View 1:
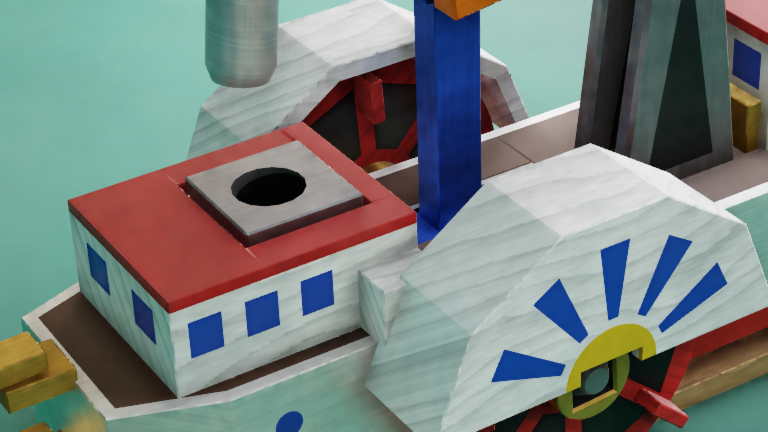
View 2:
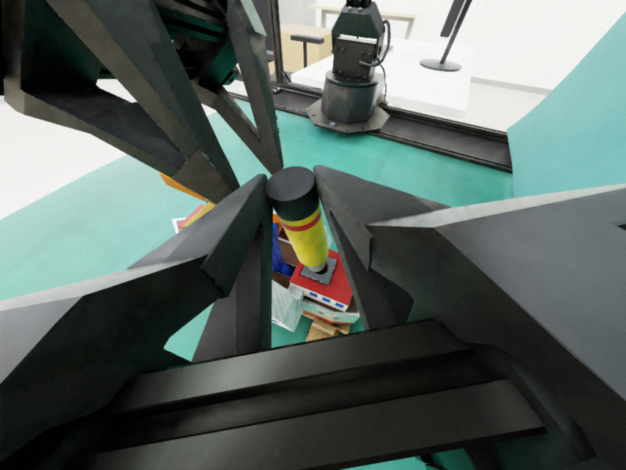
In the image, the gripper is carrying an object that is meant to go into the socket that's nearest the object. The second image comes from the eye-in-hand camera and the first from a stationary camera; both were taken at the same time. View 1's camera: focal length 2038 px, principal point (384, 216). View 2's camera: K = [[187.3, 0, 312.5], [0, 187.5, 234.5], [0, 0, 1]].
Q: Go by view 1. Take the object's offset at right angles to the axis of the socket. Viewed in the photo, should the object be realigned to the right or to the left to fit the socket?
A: Right
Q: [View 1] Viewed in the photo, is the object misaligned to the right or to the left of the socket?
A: Left
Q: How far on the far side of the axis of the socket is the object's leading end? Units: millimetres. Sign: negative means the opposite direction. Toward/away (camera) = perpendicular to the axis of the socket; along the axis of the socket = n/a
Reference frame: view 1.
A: 8.5
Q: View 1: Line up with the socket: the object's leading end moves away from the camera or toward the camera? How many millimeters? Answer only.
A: Toward, 8.5 mm
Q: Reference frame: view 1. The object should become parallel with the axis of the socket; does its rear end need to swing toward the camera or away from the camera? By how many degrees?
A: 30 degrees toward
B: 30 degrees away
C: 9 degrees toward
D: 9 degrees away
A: C
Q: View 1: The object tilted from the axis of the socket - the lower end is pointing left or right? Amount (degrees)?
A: Left, 6 degrees
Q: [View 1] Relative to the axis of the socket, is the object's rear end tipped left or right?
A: Right
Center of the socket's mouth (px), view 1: (268, 186)
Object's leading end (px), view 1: (240, 78)
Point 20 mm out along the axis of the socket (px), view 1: (261, 97)
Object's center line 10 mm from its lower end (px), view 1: (241, 29)
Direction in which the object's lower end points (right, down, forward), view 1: [-0.05, 0.92, 0.38]
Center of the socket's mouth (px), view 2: (320, 266)
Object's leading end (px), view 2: (316, 265)
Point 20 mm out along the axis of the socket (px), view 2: (321, 255)
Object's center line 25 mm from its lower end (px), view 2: (311, 249)
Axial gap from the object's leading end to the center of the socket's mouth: 19.8 mm
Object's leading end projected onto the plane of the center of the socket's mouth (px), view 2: (315, 275)
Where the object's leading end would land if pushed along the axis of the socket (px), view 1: (248, 166)
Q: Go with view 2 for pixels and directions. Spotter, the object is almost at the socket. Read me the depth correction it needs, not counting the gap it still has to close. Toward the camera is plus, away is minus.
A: -8.9 mm
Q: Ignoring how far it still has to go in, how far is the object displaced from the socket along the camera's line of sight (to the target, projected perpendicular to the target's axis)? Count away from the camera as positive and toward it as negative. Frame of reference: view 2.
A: -8.9 mm
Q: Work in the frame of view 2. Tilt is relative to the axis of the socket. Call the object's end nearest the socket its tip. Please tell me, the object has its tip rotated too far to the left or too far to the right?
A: Too far to the right.
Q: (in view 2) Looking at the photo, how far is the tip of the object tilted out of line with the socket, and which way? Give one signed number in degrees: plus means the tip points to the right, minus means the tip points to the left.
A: 10°
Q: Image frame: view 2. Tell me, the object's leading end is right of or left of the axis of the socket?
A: Left
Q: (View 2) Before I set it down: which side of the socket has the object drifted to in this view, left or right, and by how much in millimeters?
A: Left, 2.9 millimeters
